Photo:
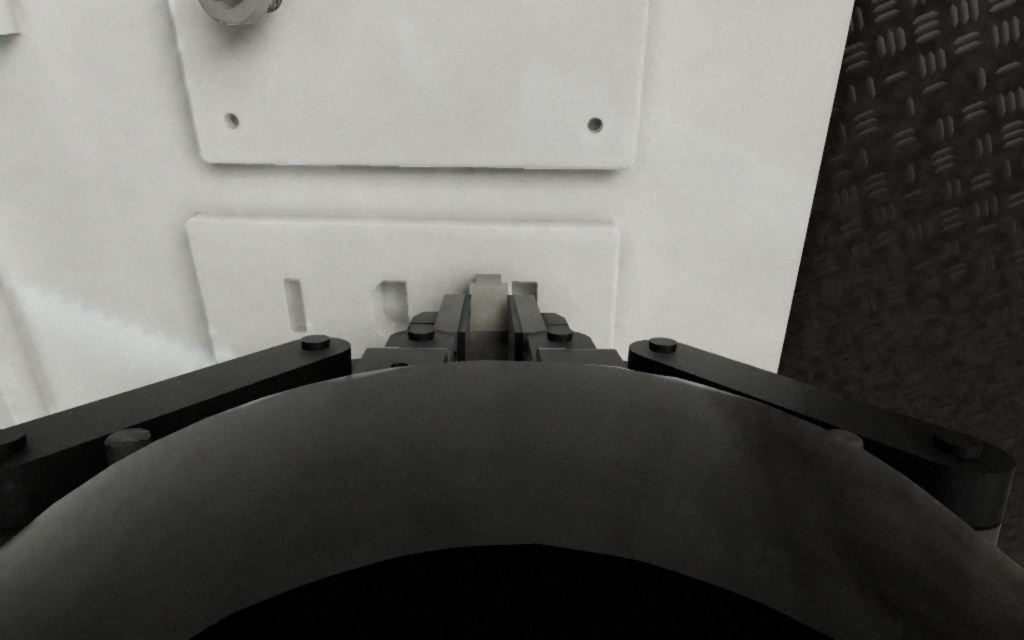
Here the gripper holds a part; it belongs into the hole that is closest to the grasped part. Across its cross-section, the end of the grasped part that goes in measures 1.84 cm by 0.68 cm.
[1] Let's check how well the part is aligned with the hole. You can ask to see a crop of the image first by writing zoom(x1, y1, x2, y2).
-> zoom(420, 230, 590, 400)
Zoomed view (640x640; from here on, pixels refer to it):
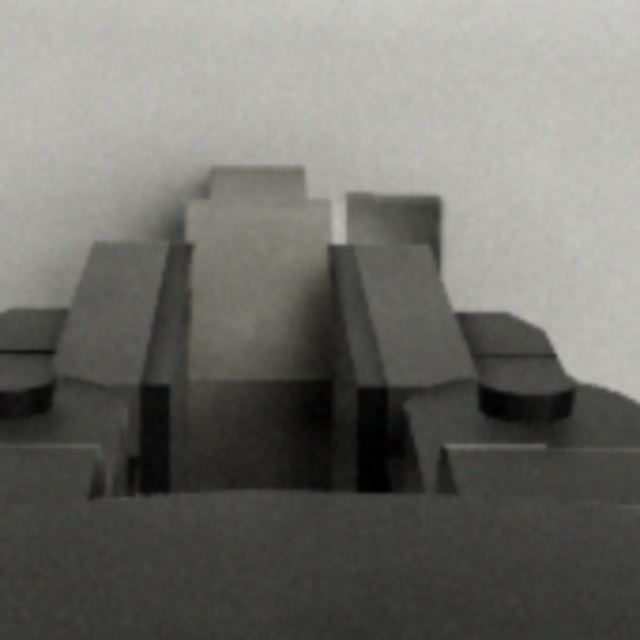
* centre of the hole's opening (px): (388, 318)
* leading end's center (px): (258, 284)
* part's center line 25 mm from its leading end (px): (260, 444)
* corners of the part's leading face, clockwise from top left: (210, 166), (305, 166), (303, 396), (212, 397)
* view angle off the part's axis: 24.0°
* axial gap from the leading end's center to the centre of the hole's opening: 1.0 mm
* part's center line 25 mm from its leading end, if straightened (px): (222, 446)
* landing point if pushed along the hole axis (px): (259, 278)

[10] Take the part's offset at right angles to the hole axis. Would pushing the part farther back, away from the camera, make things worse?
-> No

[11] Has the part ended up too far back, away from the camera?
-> No

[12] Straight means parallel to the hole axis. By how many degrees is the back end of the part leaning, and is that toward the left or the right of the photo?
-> 5.6°, toward the right.

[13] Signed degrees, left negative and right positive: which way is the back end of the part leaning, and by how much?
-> +5.6°
